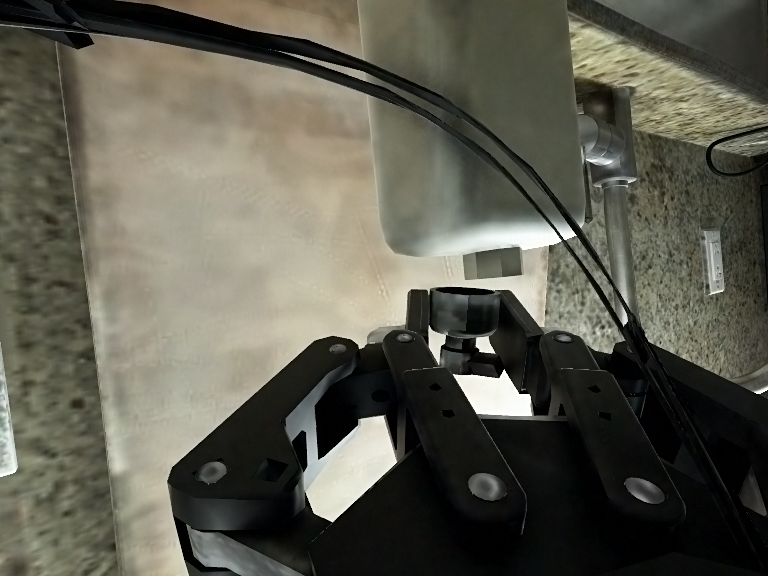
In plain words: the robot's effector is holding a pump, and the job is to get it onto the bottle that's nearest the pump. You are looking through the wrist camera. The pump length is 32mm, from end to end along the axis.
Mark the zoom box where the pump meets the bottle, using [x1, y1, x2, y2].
[370, 190, 580, 400]
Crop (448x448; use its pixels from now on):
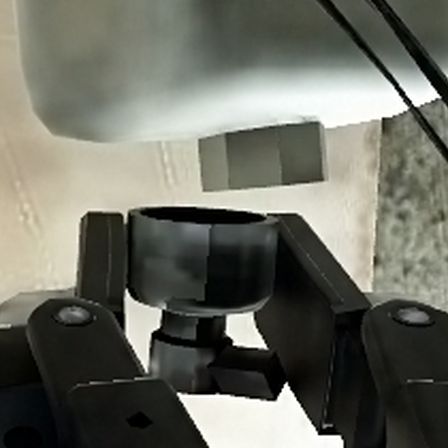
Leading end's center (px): (202, 212)
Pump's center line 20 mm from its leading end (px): (192, 325)
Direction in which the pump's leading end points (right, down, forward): [0.05, -0.99, -0.15]
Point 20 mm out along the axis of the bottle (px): (276, 312)
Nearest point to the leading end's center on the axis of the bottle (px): (267, 208)
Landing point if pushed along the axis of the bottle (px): (200, 191)
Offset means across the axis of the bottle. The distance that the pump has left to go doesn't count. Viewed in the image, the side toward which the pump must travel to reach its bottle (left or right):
Right
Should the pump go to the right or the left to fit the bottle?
It should go to the right.
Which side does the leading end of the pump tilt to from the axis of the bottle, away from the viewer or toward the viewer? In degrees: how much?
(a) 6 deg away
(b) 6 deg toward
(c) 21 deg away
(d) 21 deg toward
b
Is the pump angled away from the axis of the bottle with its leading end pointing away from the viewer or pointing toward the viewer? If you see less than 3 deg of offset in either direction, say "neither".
Toward
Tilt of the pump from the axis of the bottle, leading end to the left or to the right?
Right
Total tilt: 12 deg
